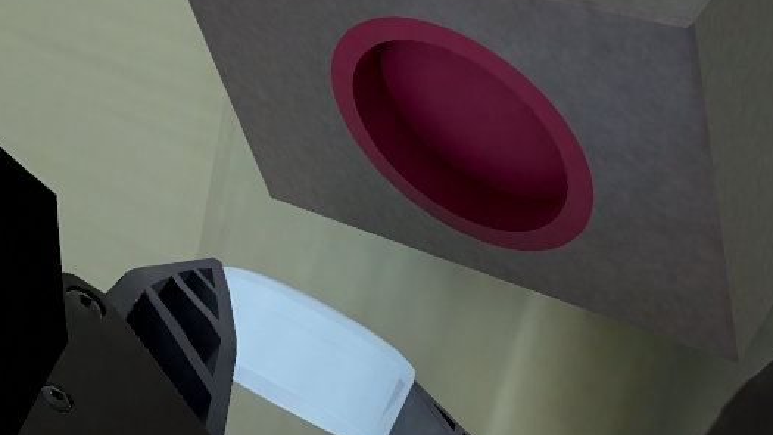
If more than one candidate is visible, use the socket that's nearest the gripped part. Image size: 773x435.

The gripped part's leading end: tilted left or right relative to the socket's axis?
Left
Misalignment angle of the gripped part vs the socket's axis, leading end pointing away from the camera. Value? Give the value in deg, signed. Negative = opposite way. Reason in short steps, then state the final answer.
If it were straight, the gripped part would be seen about 66° from end-on
It's seen about 82° from end-on
Its back end leans 82 - 66 = 16° away from the camera, so its leading end points towards the camera
Final answer: -16
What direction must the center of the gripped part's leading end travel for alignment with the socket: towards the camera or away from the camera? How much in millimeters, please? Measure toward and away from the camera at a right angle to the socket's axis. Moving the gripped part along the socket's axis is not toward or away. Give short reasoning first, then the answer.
Leading end at x=318, y=317, socket at x=455, y=139
Gap along the axis ≈ 28.0 mm
Pushed straight in, it lands at x=424, y=187
Its miss has a component of 57.6 px away from the camera
Scale that way ≈ 3.54 px/mm
Offset = 57.6 / 3.54 = 16.3 mm
Final answer: Towards, 16.3 mm
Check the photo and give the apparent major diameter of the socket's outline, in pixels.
253 px
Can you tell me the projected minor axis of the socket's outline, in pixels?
138 px
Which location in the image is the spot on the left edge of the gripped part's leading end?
x=220, y=264
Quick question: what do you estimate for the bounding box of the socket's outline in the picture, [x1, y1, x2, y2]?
[352, 39, 567, 231]
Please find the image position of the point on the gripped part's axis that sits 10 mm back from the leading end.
x=285, y=380
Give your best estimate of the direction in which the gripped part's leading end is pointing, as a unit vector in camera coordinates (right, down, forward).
[0.47, -0.84, 0.27]
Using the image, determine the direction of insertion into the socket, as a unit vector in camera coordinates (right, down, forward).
[0.59, -0.63, 0.50]
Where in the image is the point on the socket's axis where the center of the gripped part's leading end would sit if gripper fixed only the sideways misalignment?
x=344, y=275
